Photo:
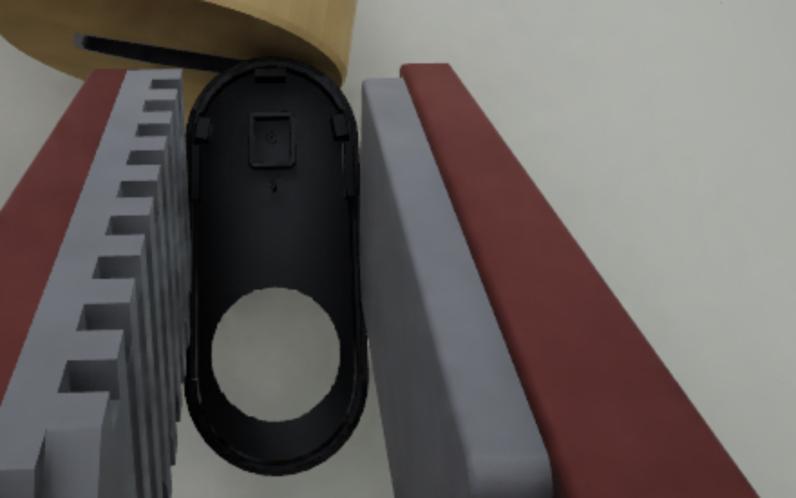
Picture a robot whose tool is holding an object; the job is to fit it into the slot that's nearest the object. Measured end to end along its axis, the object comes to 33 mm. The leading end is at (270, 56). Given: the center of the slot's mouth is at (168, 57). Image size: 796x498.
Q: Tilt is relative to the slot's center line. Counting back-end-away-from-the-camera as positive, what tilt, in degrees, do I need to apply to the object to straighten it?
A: -2 degrees
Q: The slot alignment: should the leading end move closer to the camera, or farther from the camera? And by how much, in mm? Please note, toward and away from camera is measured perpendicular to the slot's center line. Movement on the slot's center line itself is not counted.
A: 6.4 mm farther
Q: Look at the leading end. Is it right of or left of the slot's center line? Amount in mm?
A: 8.6 mm right
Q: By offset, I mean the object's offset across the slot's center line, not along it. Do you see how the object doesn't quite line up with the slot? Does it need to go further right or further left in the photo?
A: It needs to go further left.
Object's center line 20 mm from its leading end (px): (274, 302)
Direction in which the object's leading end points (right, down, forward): [-0.02, -0.97, 0.26]
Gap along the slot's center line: 0.2 mm
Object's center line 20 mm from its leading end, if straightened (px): (228, 298)
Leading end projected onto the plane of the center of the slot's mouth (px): (270, 53)
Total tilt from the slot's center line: 11 deg
